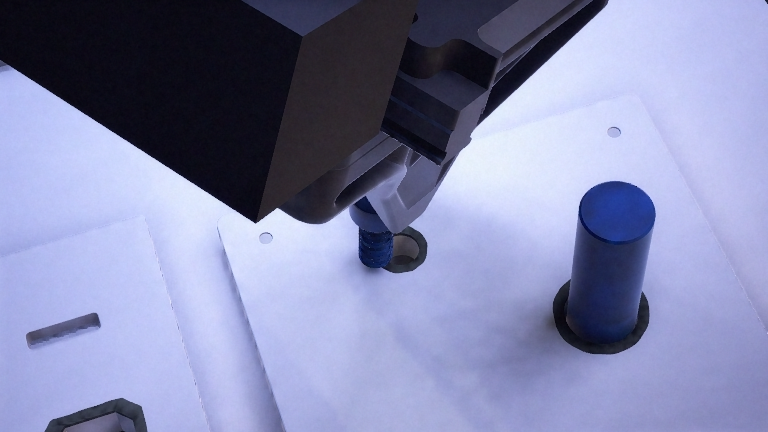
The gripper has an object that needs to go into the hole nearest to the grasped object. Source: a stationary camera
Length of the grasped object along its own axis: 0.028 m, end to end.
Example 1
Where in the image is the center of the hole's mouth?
(400, 248)
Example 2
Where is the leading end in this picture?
(375, 255)
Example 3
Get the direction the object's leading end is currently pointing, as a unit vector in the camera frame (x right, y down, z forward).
[-0.02, 0.53, 0.85]
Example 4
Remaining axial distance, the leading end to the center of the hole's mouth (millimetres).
0.7 mm
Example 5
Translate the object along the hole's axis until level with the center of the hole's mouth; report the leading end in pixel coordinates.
(375, 256)
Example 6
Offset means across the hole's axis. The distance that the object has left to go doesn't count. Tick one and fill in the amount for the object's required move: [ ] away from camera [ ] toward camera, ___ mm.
Away from camera, 1.7 mm
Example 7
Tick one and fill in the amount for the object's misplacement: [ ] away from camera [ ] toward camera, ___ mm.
Toward camera, 1.7 mm
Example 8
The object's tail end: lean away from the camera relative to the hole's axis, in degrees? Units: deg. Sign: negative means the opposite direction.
-1.5
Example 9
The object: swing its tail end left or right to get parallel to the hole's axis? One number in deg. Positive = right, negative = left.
-3.2
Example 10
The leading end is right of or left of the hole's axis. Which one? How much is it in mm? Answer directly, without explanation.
6.0 mm left
